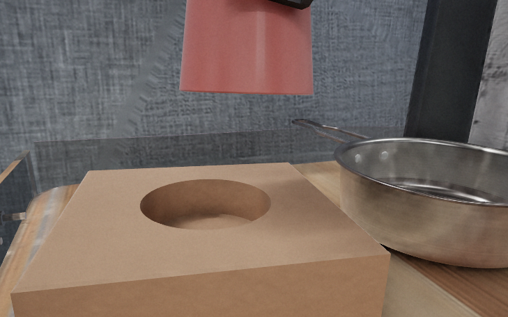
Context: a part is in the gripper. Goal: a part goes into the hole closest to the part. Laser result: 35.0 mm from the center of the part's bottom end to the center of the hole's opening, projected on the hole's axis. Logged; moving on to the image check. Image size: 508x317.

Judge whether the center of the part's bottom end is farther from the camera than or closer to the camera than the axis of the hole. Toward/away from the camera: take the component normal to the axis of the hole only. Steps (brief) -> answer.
Leading end at (246, 92), hole at (206, 200)
Gap along the axis ≈ 35.0 mm
Pushed straight in, it lands at (244, 194)
Its miss has a component of 5.2 px farther from the camera
Scale that way ≈ 1.1 px/mm
Offset = 5.2 / 1.1 = 4.7 mm
Final answer: Farther
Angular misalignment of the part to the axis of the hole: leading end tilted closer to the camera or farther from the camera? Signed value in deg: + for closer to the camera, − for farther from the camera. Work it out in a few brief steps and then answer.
If it were straight, the part would be seen about 84° from end-on
It's seen about 89° from end-on
Its upper end leans 89 - 84 = 5° farther from the camera, so its leading end points closer to the camera
Final answer: 5
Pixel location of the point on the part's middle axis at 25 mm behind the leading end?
(248, 9)
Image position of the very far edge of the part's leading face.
(243, 91)
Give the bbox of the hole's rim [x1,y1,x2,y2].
[140, 179, 271, 229]
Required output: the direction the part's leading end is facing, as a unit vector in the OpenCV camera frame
[-0.03, 0.98, 0.21]
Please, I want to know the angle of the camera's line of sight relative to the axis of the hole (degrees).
68°
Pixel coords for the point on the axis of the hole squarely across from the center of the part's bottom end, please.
(205, 93)
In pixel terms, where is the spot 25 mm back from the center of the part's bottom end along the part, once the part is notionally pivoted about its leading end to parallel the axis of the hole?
(248, 8)
